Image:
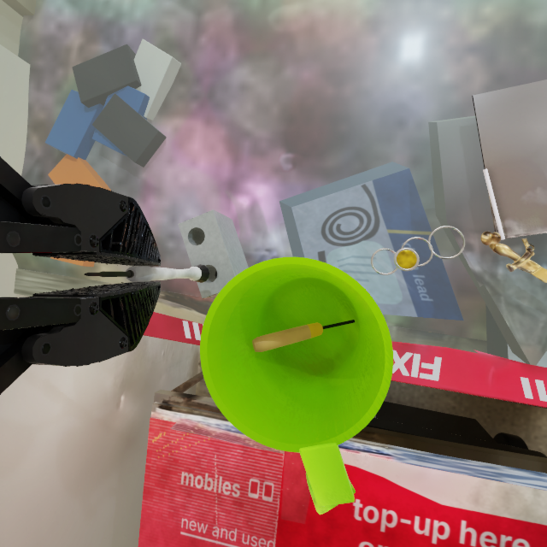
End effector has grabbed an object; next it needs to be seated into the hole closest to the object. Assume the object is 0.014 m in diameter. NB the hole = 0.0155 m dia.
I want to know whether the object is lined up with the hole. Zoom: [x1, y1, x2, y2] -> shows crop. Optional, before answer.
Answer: [150, 240, 250, 340]
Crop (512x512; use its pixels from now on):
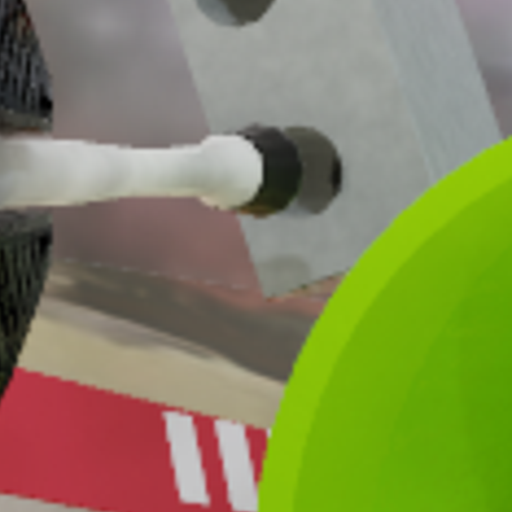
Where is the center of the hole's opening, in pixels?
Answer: [297, 172]
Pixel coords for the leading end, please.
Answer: [261, 171]
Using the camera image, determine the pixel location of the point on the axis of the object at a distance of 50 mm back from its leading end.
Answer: [108, 172]
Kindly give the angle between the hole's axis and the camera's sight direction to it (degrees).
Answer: 22.0°
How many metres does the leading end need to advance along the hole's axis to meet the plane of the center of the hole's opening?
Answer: 0.026 m
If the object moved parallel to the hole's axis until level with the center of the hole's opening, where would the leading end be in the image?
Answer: [323, 173]
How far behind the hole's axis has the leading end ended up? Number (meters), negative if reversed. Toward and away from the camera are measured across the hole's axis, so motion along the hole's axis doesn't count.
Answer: -0.004
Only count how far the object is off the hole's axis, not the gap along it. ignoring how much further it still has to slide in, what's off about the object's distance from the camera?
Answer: it's too close
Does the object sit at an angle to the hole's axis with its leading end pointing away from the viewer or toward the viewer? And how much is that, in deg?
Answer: away, 1.0°
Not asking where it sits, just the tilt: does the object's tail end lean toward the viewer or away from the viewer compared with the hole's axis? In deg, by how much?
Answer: toward, 1.0°
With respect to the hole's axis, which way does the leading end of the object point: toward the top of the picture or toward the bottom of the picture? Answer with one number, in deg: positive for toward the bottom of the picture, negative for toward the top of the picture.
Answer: -0.9
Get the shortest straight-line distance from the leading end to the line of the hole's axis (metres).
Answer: 0.004 m
